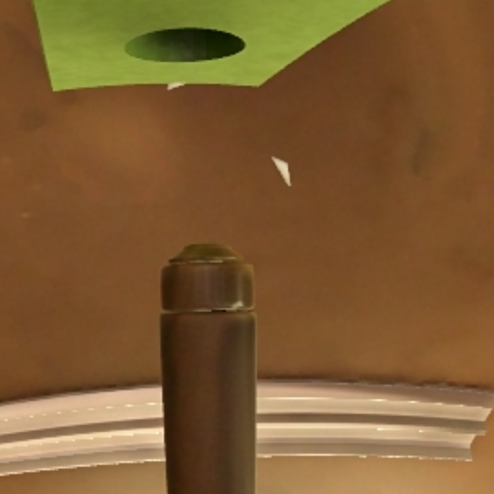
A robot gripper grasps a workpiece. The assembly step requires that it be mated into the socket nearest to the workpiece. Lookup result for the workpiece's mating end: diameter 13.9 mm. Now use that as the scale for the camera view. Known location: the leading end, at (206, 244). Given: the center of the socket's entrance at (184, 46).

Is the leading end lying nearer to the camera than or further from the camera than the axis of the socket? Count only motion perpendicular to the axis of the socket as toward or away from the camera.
further

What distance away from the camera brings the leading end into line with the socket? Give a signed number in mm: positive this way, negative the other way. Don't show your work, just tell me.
-3.8

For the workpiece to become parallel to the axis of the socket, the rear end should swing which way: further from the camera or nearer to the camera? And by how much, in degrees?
further, 6°

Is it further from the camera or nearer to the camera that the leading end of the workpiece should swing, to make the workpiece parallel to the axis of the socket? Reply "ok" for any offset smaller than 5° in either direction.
nearer

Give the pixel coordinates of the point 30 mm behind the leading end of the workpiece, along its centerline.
(210, 437)

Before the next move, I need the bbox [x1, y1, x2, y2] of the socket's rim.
[123, 27, 245, 62]

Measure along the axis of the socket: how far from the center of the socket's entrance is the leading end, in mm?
30.4 mm

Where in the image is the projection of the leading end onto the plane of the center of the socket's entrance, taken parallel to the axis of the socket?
(201, 54)

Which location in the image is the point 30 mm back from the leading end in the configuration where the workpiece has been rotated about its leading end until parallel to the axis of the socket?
(210, 430)
